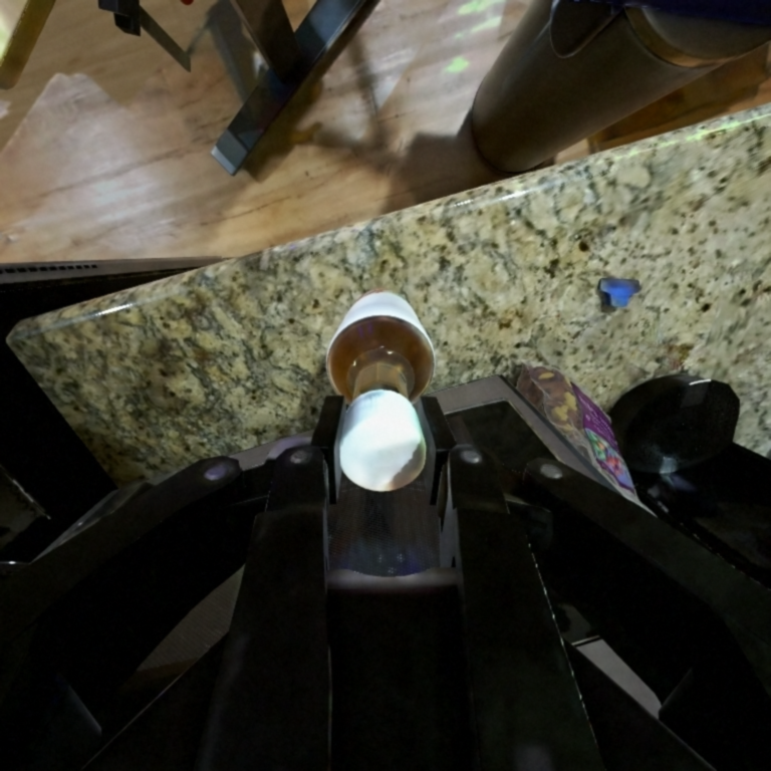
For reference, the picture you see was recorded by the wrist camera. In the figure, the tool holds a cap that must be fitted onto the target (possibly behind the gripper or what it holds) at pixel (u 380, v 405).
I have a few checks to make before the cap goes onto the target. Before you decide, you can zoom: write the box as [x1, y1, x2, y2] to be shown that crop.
[310, 330, 450, 470]
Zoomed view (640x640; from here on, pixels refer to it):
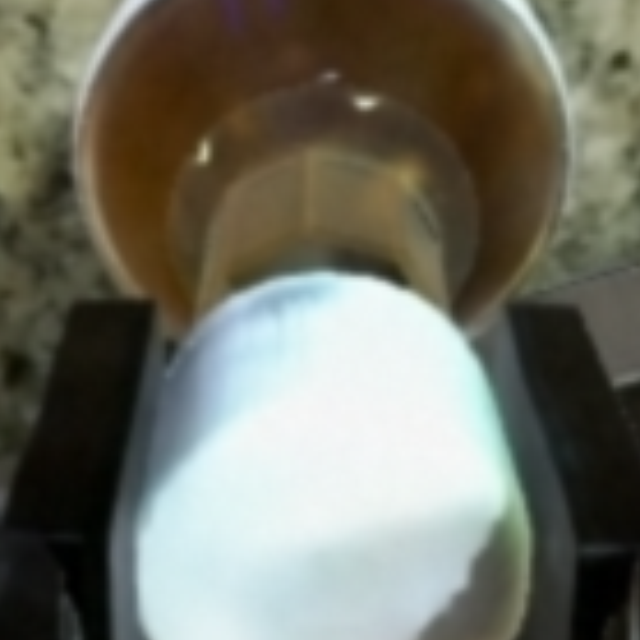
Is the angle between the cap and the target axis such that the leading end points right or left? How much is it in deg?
Left, 1 deg
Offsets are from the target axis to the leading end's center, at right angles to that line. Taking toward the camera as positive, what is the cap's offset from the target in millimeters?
-3.3 mm
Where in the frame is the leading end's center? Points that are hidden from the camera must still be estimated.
[324, 428]
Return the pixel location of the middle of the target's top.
[320, 345]
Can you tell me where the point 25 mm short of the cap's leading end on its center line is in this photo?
[331, 602]
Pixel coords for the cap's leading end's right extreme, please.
[496, 426]
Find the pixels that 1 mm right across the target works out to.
10.6
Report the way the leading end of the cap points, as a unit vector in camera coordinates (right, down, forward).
[-0.03, -0.39, 0.92]
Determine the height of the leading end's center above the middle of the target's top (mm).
9.8 mm
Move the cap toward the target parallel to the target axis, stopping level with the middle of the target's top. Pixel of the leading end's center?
[324, 376]
